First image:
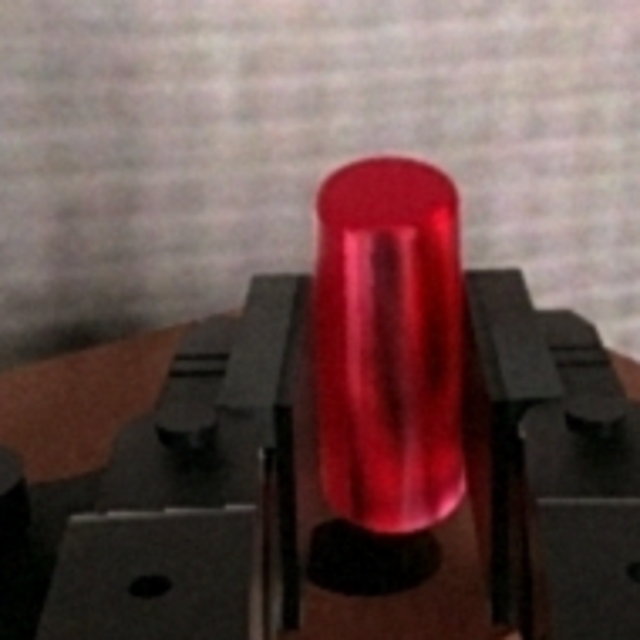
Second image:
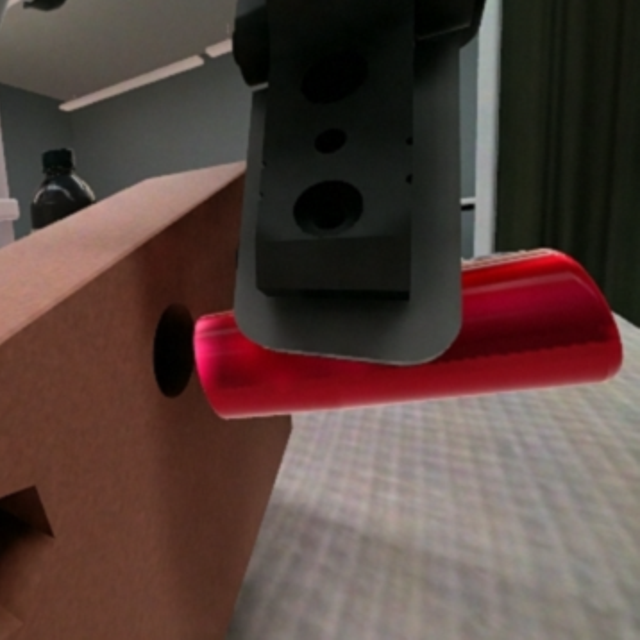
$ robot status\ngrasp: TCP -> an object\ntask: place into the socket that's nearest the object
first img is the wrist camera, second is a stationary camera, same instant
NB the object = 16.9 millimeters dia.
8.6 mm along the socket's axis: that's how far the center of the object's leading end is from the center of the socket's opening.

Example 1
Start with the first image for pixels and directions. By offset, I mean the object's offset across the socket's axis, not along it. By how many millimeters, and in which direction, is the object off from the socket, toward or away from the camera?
2.2 mm away from the camera
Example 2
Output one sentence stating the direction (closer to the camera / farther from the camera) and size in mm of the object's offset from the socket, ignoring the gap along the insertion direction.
The object is 2.2 mm farther from the camera.
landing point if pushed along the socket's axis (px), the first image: [393, 543]
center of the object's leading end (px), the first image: [393, 479]
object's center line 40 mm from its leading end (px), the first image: [387, 199]
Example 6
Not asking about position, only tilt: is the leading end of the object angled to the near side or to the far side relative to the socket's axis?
far side
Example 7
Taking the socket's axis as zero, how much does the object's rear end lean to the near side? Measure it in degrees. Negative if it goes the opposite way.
16.3
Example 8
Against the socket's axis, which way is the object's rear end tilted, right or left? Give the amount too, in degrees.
left, 1.2°
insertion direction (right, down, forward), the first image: [0.00, 0.97, 0.25]
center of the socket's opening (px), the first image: [367, 553]
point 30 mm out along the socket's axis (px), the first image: [366, 318]
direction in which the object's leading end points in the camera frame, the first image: [0.02, 0.86, 0.51]
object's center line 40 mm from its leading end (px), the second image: [565, 313]
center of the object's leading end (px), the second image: [214, 365]
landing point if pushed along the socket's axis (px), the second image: [167, 359]
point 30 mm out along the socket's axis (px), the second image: [375, 373]
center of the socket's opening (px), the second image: [176, 349]
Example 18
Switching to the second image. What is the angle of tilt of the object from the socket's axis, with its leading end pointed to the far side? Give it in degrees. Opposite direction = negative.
-2.3
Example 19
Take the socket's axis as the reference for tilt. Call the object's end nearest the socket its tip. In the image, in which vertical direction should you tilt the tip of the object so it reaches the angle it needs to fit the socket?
Up
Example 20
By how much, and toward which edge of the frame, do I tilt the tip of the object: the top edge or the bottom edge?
16.2° toward the top edge
